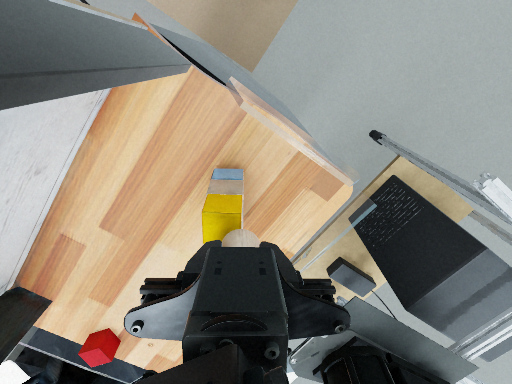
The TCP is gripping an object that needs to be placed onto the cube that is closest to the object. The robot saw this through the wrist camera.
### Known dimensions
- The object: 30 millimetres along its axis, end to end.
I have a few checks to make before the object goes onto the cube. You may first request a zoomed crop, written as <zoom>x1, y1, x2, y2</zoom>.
<zoom>160, 180, 300, 320</zoom>
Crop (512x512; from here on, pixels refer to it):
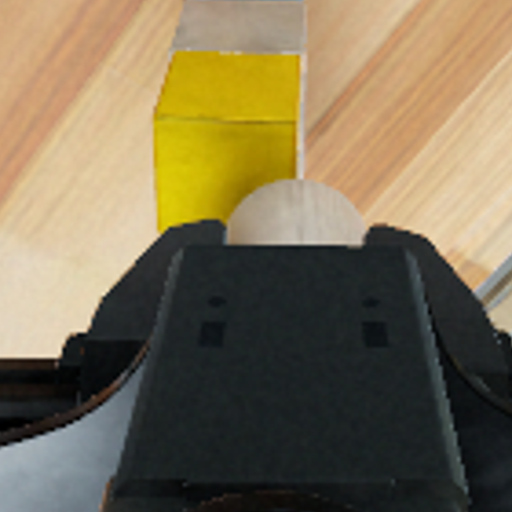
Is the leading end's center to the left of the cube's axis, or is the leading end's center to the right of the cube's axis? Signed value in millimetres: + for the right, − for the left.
15
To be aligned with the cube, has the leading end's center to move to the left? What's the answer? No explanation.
yes
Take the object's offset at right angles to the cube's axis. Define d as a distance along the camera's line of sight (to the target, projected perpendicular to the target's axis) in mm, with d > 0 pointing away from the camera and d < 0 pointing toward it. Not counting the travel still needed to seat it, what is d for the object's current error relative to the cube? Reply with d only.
10
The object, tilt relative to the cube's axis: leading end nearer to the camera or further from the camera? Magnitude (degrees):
11° further
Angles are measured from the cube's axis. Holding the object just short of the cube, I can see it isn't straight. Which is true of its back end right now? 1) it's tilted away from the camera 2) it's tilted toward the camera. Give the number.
2
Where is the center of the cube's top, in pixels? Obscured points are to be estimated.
[225, 180]
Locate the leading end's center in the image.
[295, 245]
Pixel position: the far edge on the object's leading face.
[288, 310]
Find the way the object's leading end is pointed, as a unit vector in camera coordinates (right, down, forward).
[-0.05, -0.25, 0.97]
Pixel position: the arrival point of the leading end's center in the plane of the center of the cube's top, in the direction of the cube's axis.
[296, 226]
